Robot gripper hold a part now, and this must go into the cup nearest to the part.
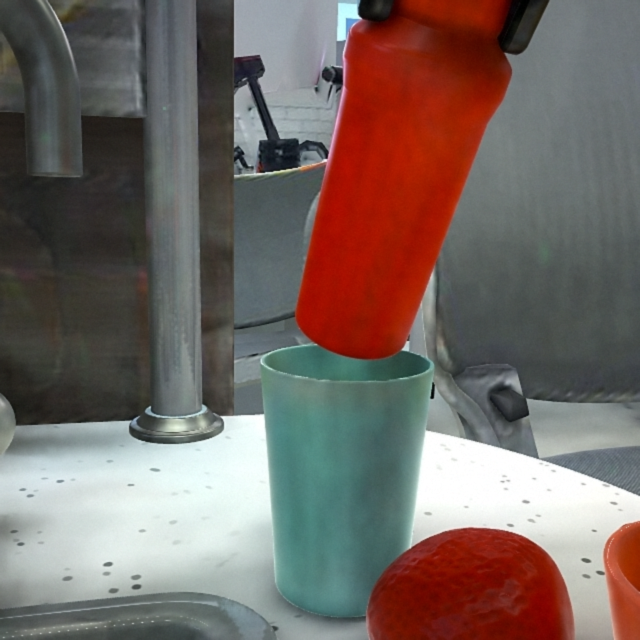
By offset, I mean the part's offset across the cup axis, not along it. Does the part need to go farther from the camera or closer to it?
Farther from the camera, by 2 mm.
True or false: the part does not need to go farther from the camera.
False
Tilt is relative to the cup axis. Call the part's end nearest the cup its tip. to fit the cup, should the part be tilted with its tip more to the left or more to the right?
right
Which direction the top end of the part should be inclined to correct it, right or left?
It should be inclined to the left.
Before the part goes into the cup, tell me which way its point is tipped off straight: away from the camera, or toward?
Away
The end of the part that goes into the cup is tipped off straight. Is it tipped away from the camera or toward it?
away
